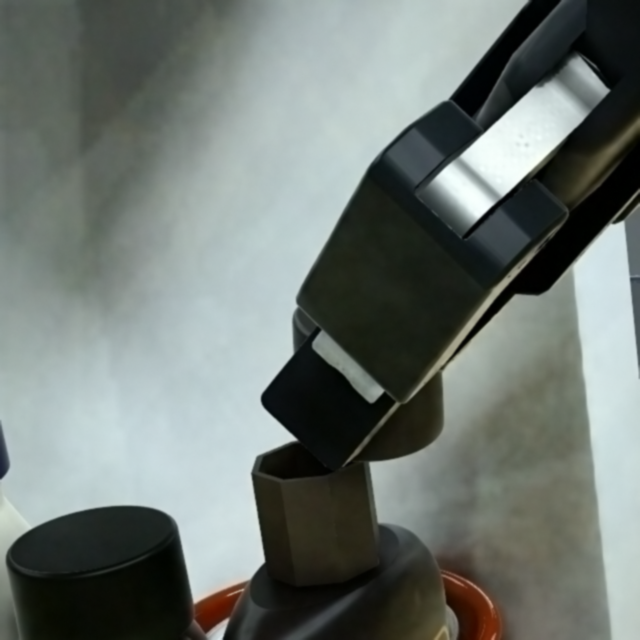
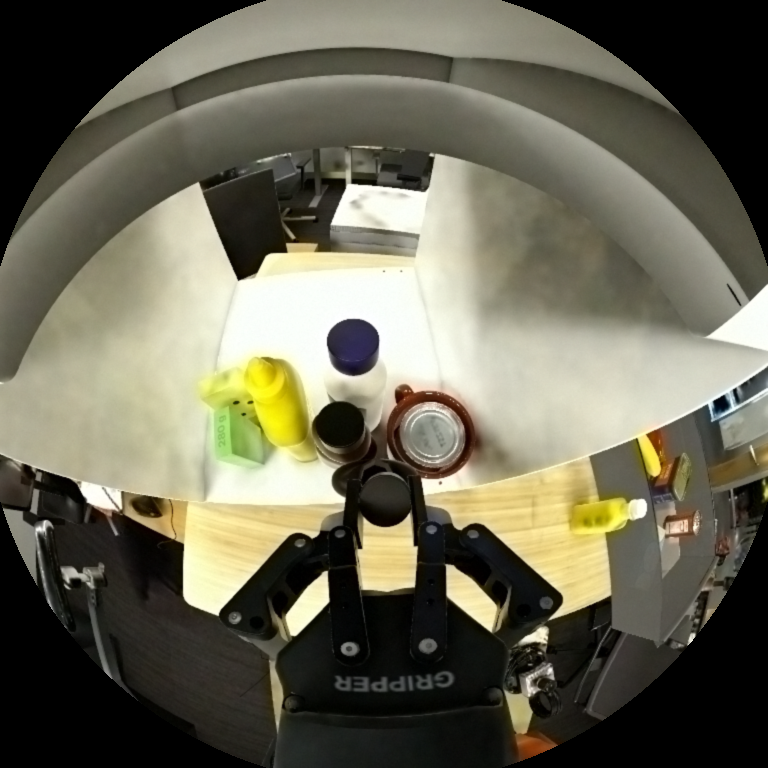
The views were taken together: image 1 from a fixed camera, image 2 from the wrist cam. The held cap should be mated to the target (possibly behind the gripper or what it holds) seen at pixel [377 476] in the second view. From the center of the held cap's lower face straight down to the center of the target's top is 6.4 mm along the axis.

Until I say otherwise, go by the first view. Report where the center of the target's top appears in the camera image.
(309, 458)
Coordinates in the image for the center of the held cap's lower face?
(370, 426)
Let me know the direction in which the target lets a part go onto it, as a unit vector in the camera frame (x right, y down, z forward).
[0.14, 0.95, 0.28]
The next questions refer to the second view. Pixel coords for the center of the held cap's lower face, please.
(385, 495)
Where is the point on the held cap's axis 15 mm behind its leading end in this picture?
(385, 498)
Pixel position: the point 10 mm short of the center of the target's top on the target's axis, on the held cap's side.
(378, 474)
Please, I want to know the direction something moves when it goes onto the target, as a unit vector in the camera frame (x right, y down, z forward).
[-0.07, 0.43, 0.90]
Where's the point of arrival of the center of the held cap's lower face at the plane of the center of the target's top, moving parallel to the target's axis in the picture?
(385, 495)
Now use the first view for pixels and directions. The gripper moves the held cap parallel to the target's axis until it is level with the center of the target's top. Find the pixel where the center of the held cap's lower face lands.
(375, 455)
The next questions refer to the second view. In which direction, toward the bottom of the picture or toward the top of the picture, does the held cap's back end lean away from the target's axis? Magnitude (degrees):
9° down
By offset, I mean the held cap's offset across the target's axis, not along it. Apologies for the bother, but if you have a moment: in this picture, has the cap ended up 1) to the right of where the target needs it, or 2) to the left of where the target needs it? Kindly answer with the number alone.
1
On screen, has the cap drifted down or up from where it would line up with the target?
Down
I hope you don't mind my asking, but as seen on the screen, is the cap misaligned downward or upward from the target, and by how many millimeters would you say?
Downward, 13.1 mm
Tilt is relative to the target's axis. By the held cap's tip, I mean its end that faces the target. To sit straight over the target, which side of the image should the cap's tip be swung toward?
Left
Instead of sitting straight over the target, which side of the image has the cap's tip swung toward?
Right
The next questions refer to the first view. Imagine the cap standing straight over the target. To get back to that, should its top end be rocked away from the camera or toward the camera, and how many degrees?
Away from the camera, 9 degrees.
